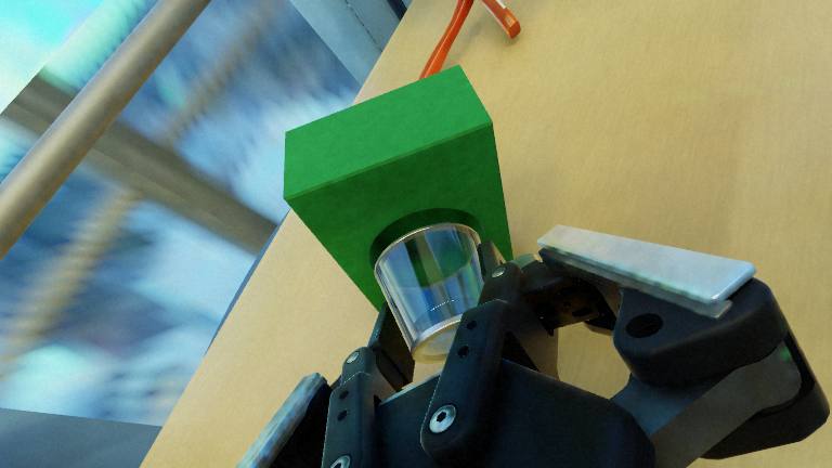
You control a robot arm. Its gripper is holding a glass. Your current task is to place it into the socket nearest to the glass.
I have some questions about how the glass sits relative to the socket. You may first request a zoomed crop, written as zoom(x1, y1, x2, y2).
zoom(300, 130, 560, 390)
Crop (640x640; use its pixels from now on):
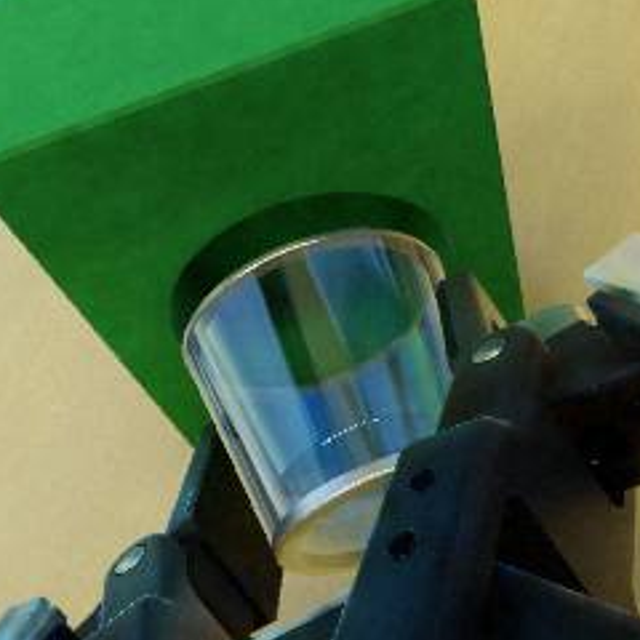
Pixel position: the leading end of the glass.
(315, 318)
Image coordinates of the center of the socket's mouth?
(314, 296)
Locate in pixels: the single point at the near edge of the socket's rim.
(288, 200)
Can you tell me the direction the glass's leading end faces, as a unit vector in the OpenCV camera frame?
[-0.29, -0.75, 0.59]
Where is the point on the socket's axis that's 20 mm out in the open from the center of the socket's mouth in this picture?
(340, 386)
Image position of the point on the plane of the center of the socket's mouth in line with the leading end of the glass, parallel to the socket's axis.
(309, 298)
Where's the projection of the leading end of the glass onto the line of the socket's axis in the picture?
(320, 316)
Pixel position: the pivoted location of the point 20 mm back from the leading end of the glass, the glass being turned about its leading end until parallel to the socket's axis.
(341, 412)
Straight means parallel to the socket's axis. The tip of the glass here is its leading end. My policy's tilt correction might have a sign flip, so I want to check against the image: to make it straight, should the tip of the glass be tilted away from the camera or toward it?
The tip should be tilted away from the camera.
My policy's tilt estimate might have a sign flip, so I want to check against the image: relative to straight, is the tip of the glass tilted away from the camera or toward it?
The tip is tilted toward the camera.
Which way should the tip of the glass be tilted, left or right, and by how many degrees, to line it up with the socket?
Right, 5 degrees
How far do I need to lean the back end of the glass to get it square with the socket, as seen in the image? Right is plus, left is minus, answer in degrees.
-5°
